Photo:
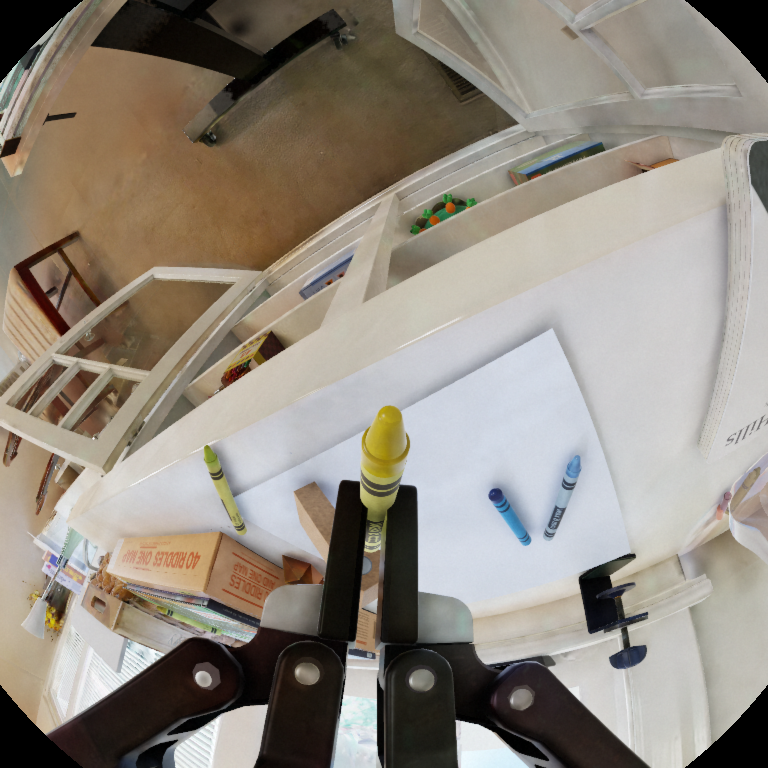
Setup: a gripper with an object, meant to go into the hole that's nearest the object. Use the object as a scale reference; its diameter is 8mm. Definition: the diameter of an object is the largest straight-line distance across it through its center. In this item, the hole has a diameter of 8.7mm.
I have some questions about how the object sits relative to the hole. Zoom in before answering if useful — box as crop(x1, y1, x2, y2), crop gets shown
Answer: crop(320, 500, 420, 600)
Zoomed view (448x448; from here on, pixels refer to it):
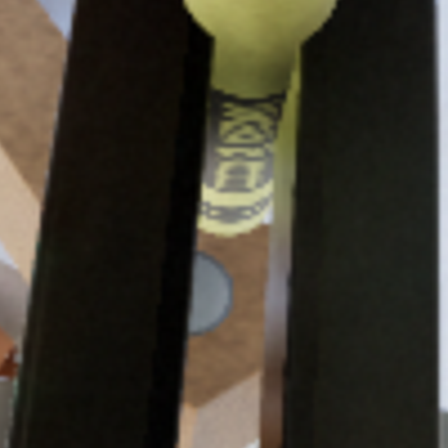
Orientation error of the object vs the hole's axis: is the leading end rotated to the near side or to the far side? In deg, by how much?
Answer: 13 degrees to the far side
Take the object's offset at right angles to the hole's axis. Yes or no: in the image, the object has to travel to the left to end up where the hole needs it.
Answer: Yes
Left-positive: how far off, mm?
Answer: -2.4 mm
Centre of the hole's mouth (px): (184, 292)
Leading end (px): (226, 191)
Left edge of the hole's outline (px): (141, 285)
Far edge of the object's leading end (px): (232, 147)
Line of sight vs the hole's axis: 20 degrees
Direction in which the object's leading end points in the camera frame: [-0.07, 0.62, 0.78]
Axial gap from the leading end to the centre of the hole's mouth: 27.7 mm
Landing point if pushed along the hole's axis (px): (208, 297)
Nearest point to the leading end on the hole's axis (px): (198, 185)
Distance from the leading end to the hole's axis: 2.4 mm
